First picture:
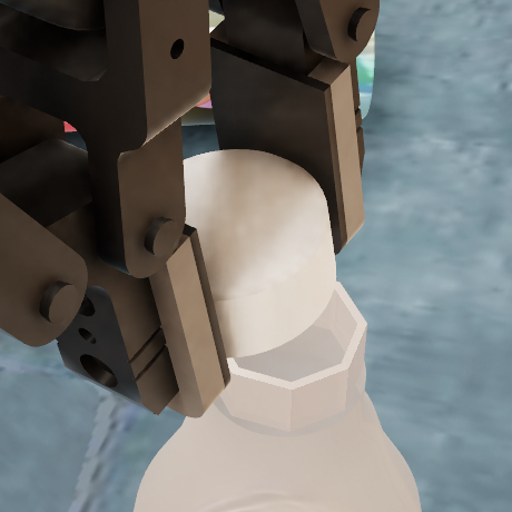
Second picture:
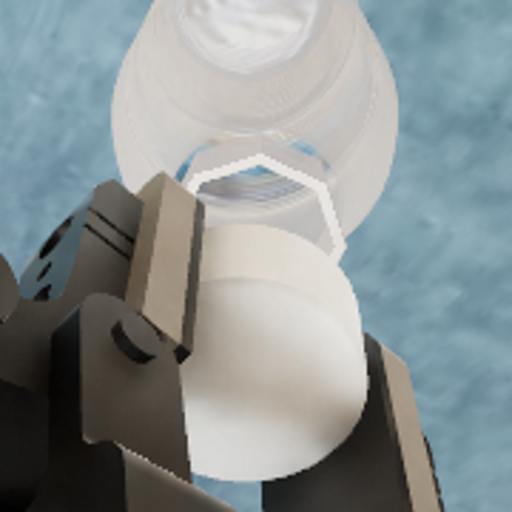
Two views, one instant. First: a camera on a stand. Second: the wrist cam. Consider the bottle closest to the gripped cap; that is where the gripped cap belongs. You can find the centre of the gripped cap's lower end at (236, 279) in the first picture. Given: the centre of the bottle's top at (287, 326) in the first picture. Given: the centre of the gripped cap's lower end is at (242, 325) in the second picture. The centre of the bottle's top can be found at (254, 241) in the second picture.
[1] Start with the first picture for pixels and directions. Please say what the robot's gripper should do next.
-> Tilt the gripped cap's tail end 8.1° right, pivoting on its leading end. Shift the gripped cap 8.0 mm right. Then slide it straight on.
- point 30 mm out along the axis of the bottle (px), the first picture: (293, 193)
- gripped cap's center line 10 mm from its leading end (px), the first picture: (227, 235)
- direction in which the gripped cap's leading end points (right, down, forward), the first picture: [0.01, 0.70, 0.72]
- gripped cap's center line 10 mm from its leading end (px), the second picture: (241, 369)
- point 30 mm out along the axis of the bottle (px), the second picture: (255, 336)
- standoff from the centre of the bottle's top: 10.4 mm
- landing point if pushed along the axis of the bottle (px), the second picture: (242, 293)
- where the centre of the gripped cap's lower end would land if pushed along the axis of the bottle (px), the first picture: (236, 323)
